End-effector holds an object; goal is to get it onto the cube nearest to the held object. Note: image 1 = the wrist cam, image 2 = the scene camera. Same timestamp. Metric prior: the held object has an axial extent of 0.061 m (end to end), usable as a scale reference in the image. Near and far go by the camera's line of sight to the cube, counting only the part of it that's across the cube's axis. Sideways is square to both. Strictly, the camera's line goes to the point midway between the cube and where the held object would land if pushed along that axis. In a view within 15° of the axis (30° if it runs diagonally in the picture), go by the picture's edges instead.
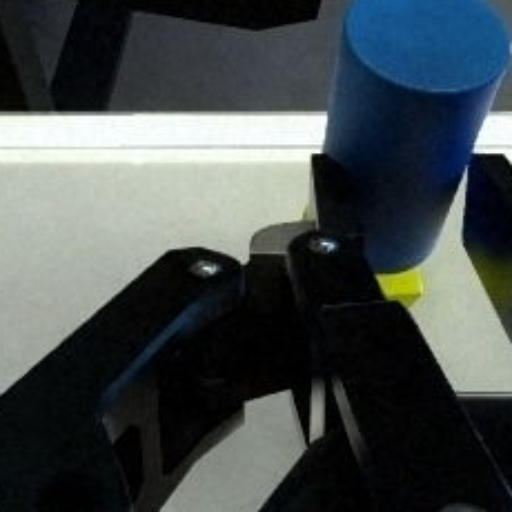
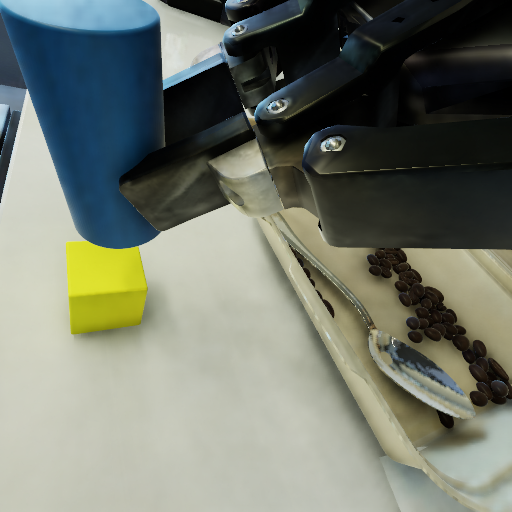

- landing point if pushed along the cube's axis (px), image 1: (352, 261)
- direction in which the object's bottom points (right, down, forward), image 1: [-0.07, 0.65, 0.76]
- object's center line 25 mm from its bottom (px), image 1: (394, 154)
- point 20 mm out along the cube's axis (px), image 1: (379, 218)
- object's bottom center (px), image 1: (375, 219)
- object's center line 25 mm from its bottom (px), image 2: (111, 153)
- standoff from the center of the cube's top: 28.9 mm
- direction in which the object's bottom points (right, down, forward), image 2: [-0.18, 0.64, 0.75]
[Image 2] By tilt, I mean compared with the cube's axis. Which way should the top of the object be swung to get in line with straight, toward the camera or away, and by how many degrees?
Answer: Away from the camera, 2°
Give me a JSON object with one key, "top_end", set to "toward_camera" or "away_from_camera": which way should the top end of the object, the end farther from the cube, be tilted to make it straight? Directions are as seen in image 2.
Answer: {"top_end": "away_from_camera"}
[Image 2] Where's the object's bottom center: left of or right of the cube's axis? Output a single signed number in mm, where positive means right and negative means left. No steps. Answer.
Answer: 4.3
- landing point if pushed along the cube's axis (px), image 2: (117, 270)
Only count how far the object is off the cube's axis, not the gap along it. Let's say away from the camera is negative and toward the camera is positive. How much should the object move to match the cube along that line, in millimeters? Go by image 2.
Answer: -3.0 mm
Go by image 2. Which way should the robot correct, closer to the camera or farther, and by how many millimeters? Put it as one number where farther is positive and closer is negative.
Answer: +3.0 mm
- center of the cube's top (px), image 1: (363, 247)
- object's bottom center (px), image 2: (122, 217)
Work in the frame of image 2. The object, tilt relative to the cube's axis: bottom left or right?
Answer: right
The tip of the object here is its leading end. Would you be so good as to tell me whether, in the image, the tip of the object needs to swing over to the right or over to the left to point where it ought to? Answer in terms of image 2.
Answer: It needs to swing 10° over to the left.
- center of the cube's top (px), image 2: (106, 264)
